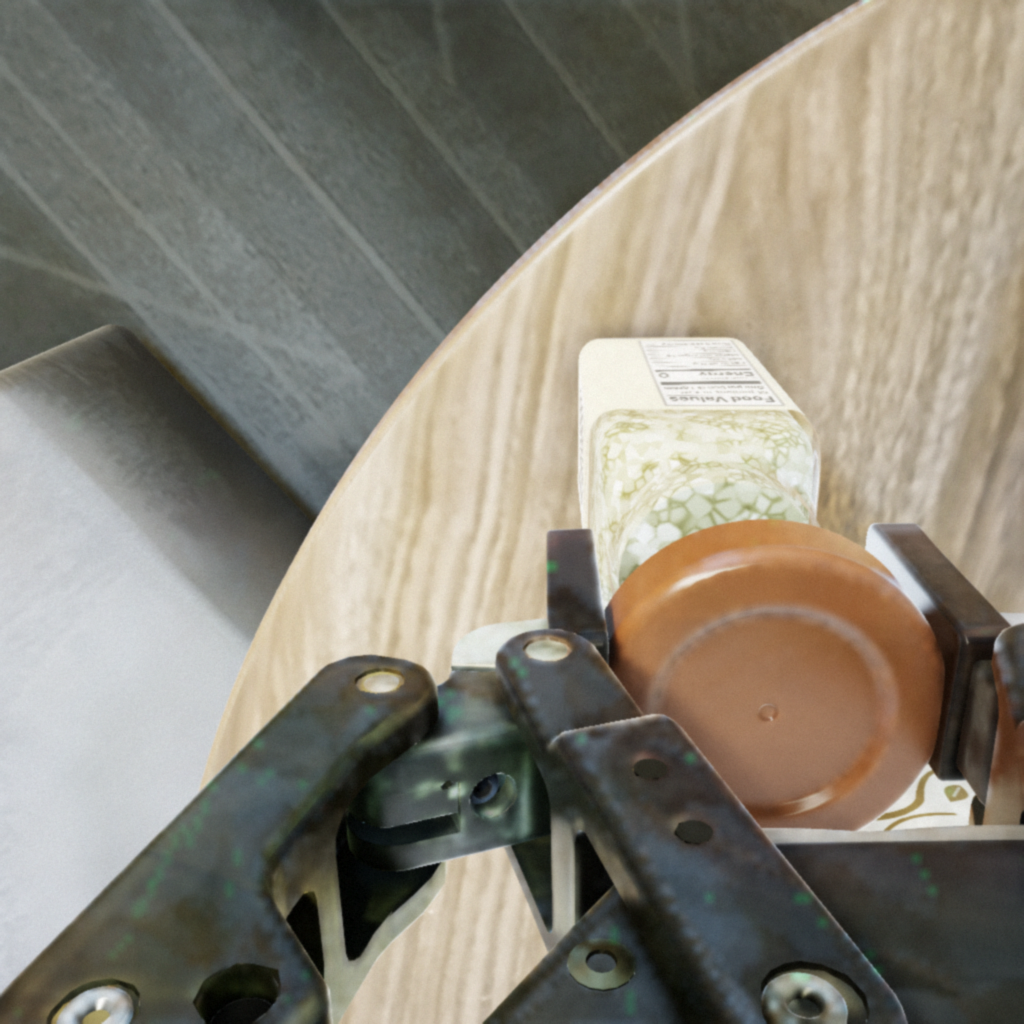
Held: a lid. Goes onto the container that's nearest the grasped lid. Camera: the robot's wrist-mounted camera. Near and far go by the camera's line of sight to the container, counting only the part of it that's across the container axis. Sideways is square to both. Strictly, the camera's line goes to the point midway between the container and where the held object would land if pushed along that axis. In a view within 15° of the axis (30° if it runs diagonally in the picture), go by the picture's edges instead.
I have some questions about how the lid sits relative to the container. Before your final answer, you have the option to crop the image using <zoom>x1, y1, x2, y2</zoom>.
<zoom>410, 440, 980, 1010</zoom>
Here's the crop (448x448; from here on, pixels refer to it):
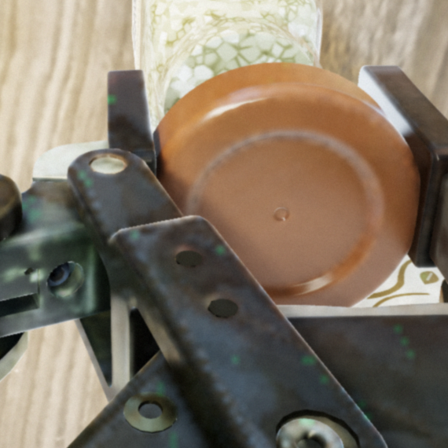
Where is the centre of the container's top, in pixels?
[244, 110]
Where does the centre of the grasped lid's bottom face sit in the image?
[269, 182]
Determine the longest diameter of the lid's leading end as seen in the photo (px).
263
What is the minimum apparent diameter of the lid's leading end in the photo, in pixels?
228
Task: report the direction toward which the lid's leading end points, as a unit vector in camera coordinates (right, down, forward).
[0.03, -0.34, 0.94]
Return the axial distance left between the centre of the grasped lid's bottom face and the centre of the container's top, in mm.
35
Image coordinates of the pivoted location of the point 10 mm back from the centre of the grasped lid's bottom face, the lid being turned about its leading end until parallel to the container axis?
[281, 212]
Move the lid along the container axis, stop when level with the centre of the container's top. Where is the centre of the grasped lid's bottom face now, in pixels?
[239, 102]
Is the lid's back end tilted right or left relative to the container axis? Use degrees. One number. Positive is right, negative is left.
0
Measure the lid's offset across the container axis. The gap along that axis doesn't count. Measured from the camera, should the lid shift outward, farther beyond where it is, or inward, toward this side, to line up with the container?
Outward
